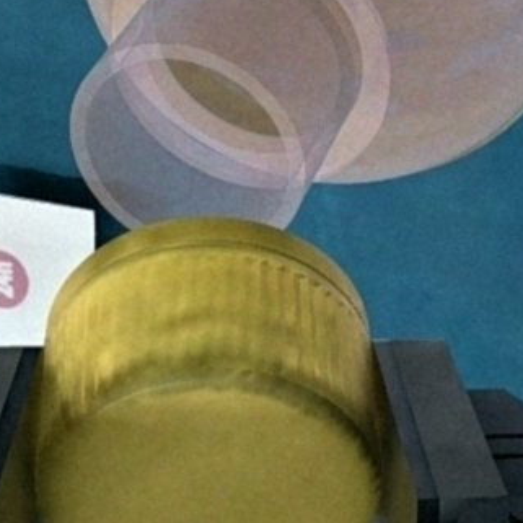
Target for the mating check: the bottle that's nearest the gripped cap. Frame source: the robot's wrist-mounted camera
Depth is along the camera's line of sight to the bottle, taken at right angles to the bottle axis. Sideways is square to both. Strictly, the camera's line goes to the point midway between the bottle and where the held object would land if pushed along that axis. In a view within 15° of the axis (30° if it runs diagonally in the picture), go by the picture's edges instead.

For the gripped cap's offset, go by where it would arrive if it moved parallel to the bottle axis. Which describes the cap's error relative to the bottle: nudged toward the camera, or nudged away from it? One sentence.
It's nudged away from the camera.

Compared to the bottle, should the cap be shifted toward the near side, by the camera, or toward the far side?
Toward the near side, 4 mm.

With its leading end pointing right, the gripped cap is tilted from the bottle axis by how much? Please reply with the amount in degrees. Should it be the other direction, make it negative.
-19

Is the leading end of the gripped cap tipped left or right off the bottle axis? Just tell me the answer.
Left

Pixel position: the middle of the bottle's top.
(185, 154)

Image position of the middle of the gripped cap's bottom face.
(208, 345)

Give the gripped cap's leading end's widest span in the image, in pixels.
323

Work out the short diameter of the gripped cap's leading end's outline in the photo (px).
243

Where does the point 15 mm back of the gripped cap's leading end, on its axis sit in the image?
(209, 458)

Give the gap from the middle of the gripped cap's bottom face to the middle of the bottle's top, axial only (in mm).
18

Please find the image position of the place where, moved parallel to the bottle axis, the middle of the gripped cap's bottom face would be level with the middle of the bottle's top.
(268, 238)

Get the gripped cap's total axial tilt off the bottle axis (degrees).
20
